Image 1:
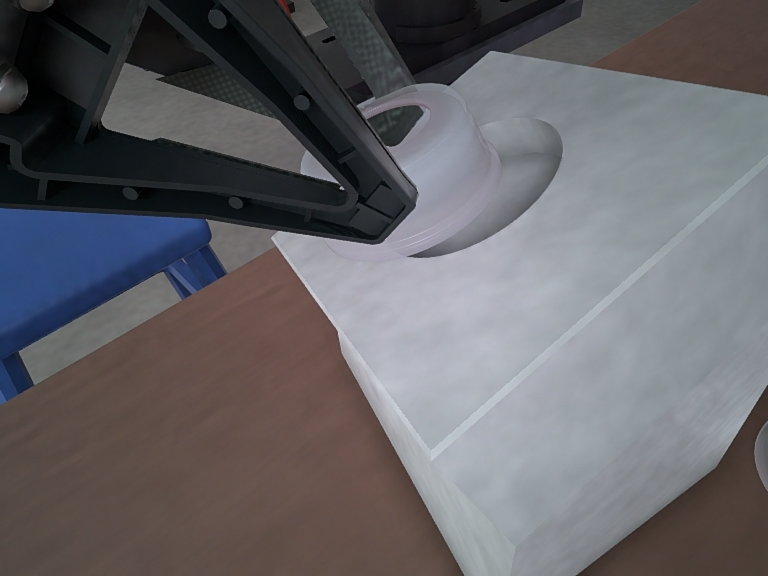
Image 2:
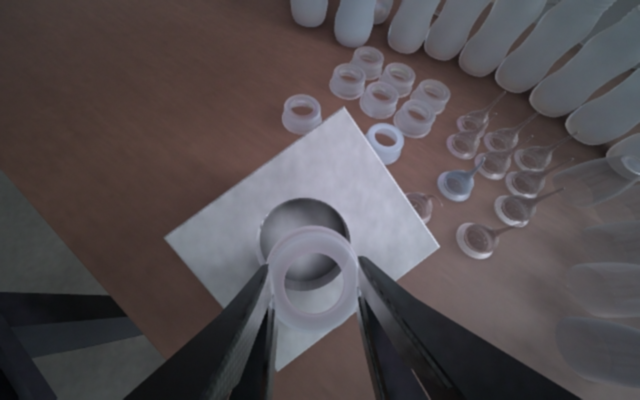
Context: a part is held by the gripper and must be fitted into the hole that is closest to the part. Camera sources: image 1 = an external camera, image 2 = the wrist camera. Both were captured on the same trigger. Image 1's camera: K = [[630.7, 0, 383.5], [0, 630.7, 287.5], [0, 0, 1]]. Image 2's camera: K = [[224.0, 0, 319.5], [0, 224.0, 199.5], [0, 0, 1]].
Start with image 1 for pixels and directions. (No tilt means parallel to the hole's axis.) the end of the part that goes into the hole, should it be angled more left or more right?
right
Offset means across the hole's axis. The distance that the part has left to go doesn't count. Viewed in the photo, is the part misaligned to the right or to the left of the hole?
Left
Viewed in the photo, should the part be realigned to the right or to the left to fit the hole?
Right
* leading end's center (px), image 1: (409, 197)
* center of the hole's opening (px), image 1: (465, 183)
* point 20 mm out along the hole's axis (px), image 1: (423, 115)
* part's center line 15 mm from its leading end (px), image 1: (384, 143)
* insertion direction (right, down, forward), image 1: [0.53, 0.64, 0.56]
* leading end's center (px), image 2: (312, 272)
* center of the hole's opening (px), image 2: (303, 245)
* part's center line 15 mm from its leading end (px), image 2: (314, 281)
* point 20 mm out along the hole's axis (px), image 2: (304, 258)
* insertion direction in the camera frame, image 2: [-0.09, -0.07, 0.99]
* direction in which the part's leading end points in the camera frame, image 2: [-0.06, 0.08, 0.99]
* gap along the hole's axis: 4.9 mm
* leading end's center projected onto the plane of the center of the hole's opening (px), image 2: (312, 268)
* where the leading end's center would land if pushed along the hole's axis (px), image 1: (419, 212)
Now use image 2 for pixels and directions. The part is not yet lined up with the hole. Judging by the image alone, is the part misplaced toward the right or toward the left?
Toward the right
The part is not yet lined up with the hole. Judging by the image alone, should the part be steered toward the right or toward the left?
Toward the left
